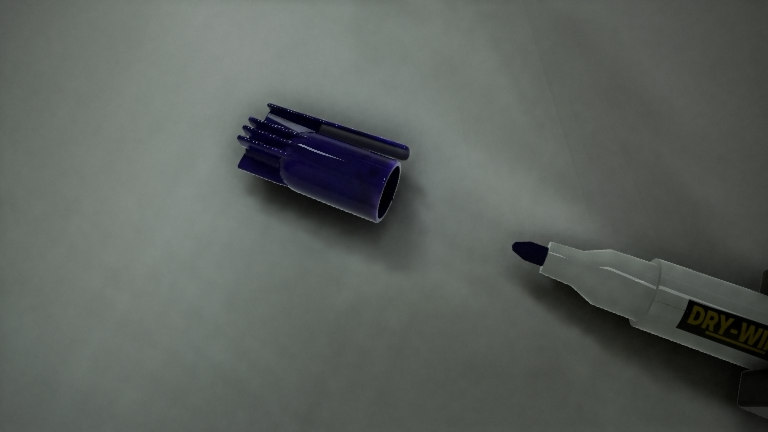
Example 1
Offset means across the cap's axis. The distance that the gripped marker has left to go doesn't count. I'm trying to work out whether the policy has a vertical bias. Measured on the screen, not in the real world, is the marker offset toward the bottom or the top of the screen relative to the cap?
Bottom
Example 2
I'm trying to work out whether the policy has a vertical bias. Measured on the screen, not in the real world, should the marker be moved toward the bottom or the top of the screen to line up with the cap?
Top
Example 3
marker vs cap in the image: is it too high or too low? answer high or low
low
